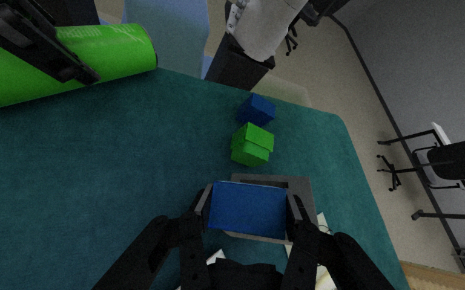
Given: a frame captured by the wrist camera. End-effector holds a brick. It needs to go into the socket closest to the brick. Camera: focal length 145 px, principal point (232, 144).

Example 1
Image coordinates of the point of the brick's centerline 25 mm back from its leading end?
(246, 201)

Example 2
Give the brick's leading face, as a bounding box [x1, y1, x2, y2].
[219, 180, 273, 219]

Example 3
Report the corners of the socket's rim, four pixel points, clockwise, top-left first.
(239, 179), (288, 182), (291, 215), (235, 209)

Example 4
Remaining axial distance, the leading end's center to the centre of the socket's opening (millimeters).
Hard to tell from this far: about 2 to 24 mm. A closer look would settle it.

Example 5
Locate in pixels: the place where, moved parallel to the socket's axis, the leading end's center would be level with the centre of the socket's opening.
(247, 202)

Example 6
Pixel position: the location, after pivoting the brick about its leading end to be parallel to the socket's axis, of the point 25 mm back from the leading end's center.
(244, 191)

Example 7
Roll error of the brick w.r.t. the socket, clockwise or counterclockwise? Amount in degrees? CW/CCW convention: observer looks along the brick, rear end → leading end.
2° clockwise

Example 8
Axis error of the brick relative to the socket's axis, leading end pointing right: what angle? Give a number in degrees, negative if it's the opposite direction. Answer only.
-1

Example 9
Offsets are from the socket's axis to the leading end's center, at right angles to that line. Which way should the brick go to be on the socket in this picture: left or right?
right

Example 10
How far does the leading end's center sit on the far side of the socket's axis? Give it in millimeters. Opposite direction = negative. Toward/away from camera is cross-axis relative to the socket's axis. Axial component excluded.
-5.7

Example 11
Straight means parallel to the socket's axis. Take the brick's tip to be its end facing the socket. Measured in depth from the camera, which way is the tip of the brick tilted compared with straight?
Away from the camera

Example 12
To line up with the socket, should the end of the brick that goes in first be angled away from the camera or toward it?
toward
